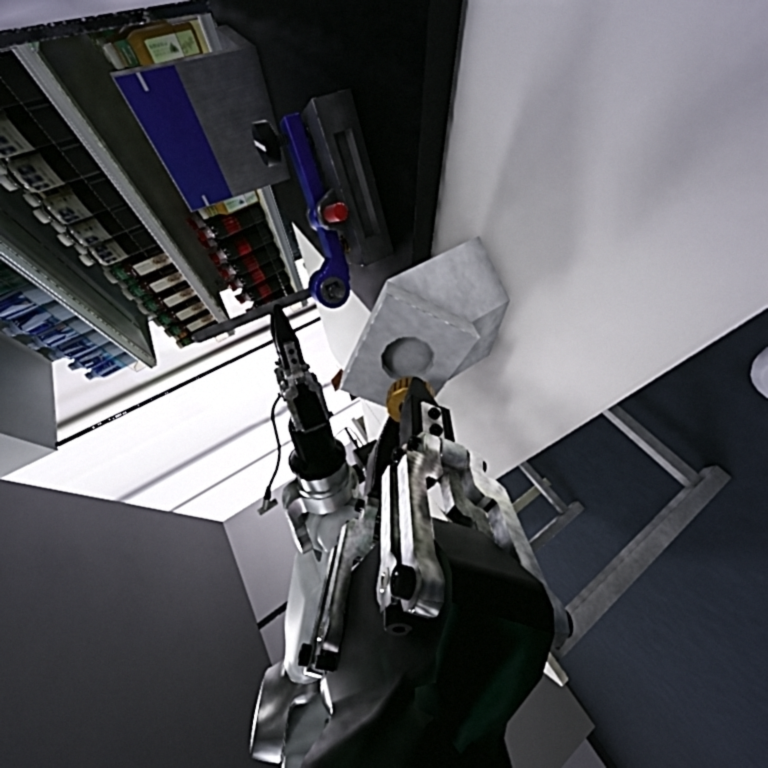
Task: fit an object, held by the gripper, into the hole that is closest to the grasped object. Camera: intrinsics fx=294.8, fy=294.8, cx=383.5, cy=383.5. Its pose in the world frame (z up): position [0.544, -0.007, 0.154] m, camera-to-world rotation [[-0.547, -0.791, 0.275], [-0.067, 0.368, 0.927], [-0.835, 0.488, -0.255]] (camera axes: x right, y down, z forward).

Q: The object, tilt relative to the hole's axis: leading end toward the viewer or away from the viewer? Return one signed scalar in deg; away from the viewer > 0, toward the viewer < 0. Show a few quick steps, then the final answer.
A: Leading end at [410, 395]
10 mm back along its center line: [410, 406]
If it were straight, that would be at [411, 406]
The difference has a component of 0.2 px toward the viewer
At about 1.31 px/mm, that's 0.2 / 1.31 = 0.2 mm
Its tail end leans asin(0.2 / 10) = 1° that way, so its leading end points away from the viewer
Final answer: 1

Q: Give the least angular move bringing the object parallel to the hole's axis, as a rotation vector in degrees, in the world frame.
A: [1, -3, -1]

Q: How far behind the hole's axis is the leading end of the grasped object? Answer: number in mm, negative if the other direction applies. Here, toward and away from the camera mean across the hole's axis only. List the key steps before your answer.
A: Leading end at [410, 395], hole at [407, 360]
Gap along the axis ≈ 18.4 mm
Pushed straight in, it lands at [409, 378]
Its miss has a component of 17.9 px away from the viewer
Scale that way ≈ 1.29 px/mm
Offset = 17.9 / 1.29 = 13.9 mm
Final answer: 13.9

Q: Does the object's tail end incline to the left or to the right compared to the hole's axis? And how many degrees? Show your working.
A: Leading end at [410, 395]
10 mm back along its center line: [410, 406]
If it were straight, that would be at [411, 406]
The difference has a component of 1.0 px to the left
At about 1.72 px/mm, that's 1.0 / 1.72 = 0.6 mm
Its tail end leans asin(0.6 / 10) = 3° that way, so its leading end points to the right
Final answer: 3 degrees left

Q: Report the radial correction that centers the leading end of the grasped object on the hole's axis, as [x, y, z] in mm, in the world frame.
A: [7.6, -11.5, -2.0]
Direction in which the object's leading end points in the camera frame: [0.08, -0.58, 0.81]
